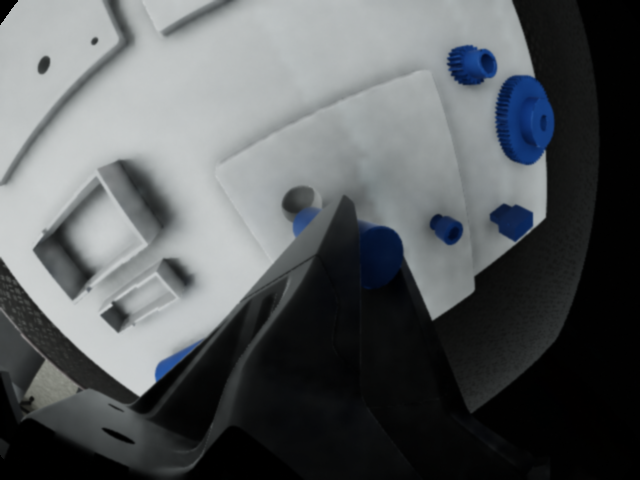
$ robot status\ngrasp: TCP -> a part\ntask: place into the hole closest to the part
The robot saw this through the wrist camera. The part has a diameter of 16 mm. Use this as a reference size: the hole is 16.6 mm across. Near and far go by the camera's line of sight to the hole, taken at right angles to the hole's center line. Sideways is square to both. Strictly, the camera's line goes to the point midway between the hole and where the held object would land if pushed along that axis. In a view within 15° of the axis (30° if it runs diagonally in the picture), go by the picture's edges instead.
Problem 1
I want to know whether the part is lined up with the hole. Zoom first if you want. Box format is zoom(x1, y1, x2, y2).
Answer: zoom(220, 180, 420, 380)
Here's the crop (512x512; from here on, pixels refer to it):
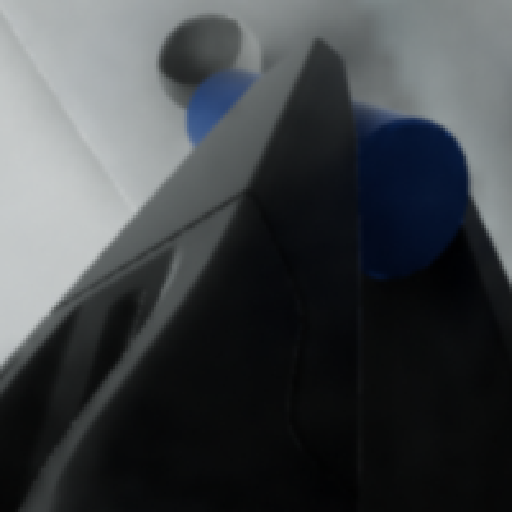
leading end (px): x=233, y=118
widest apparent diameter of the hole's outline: 103 px
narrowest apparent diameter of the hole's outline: 95 px
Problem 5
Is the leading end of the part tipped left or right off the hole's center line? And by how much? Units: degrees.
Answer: left, 12°
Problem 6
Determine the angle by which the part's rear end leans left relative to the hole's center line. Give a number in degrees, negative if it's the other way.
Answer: -12
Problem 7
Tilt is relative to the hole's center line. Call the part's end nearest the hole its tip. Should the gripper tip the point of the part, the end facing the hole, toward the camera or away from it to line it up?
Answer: Toward the camera
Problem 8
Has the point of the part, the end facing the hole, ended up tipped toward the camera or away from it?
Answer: Away from it
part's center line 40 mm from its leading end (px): x=359, y=178
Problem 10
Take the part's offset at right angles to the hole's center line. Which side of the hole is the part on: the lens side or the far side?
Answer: the far side
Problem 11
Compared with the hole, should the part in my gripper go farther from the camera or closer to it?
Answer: It should go closer to the camera.
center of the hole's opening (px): x=210, y=64
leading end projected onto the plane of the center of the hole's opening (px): x=225, y=104
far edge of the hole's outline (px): x=233, y=105
